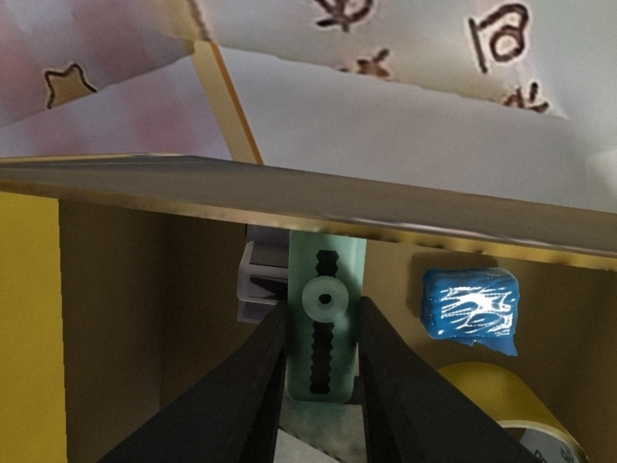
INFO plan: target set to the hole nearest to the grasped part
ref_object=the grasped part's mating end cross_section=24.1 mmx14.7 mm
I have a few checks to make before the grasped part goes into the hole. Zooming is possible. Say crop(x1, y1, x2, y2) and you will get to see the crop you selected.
crop(170, 163, 470, 463)
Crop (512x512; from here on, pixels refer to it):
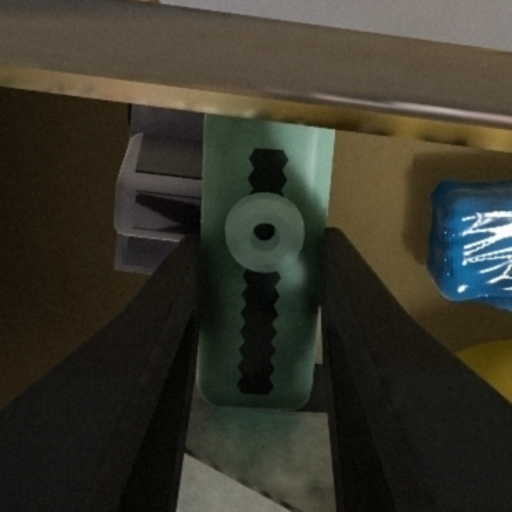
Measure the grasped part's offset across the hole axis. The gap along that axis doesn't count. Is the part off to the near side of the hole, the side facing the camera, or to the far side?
near
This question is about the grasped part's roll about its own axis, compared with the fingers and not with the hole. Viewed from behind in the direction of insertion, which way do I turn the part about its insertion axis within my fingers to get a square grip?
Clockwise
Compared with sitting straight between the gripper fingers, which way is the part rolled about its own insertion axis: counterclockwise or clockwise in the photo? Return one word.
counterclockwise
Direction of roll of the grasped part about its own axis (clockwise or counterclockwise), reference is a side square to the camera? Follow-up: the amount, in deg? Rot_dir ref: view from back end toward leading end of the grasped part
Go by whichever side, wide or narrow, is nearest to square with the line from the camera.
Counterclockwise, 2.9°
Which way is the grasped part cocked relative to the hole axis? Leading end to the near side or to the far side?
Near side
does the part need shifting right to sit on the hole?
yes
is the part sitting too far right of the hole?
no
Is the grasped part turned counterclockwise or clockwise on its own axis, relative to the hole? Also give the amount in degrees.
Clockwise, 0.4°
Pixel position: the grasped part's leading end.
(252, 394)
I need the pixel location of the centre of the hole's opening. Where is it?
(304, 386)
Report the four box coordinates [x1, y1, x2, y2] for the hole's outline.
[248, 361, 363, 413]
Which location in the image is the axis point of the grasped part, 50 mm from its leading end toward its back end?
(266, 169)
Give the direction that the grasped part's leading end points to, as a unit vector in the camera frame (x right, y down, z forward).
[-0.05, 0.98, 0.19]
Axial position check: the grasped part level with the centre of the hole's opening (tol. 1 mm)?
Yes
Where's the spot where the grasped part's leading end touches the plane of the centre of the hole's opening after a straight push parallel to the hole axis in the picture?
(252, 396)
